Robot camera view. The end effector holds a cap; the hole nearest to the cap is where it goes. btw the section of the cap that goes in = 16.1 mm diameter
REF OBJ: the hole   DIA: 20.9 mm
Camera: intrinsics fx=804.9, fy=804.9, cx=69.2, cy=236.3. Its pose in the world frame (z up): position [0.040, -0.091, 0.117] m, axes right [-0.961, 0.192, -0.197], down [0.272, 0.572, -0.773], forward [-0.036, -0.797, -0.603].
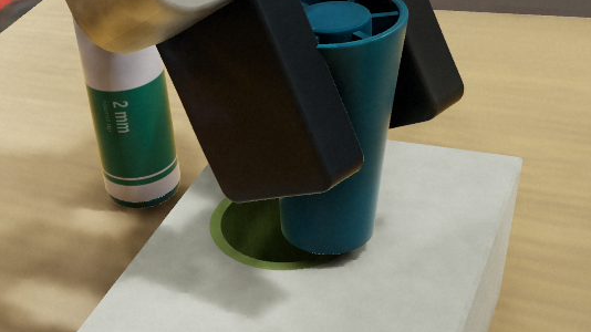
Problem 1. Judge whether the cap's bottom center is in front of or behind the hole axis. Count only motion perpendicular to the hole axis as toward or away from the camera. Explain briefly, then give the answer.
Bottom at (327, 227), hole at (284, 220)
Gap along the axis ≈ 2.5 mm
Pushed straight in, it lands at (327, 239)
Its miss has a component of 19.8 px toward the viewer
Scale that way ≈ 3.89 px/mm
Offset = 19.8 / 3.89 = 5.1 mm
Answer: In front

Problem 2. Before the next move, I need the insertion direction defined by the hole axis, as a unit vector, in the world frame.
[0.00, 0.00, -1.00]

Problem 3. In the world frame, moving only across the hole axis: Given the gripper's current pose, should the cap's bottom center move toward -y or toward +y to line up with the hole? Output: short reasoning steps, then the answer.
Move to the right ≈ -6.4 mm, along [-0.92, 0.39, 0.00]
Move away from the viewer ≈ 5.1 mm, along [-0.39, -0.92, 0.00]
y: -6.4 × 0.39 + 5.1 × -0.92 = -7.2 mm
Answer: -y

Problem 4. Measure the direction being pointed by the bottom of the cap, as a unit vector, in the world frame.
[0.02, -0.01, -1.00]

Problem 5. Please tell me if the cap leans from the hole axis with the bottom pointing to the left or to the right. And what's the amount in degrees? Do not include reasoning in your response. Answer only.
Left, 1°

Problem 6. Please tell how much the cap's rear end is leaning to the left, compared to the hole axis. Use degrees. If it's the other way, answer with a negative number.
-1

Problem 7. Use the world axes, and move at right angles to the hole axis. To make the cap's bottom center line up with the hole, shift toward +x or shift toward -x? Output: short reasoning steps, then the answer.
Move to the right ≈ -6.4 mm, along [-0.92, 0.39, 0.00]
Move away from the viewer ≈ 5.1 mm, along [-0.39, -0.92, 0.00]
x: -6.4 × -0.92 + 5.1 × -0.39 = 3.9 mm
Answer: +x

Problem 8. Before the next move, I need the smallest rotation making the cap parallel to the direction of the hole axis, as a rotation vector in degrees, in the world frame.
[1, 1, 0]
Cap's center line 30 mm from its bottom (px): (331, 51)
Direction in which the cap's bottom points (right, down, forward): [0.18, 0.77, 0.61]
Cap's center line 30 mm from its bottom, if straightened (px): (326, 51)
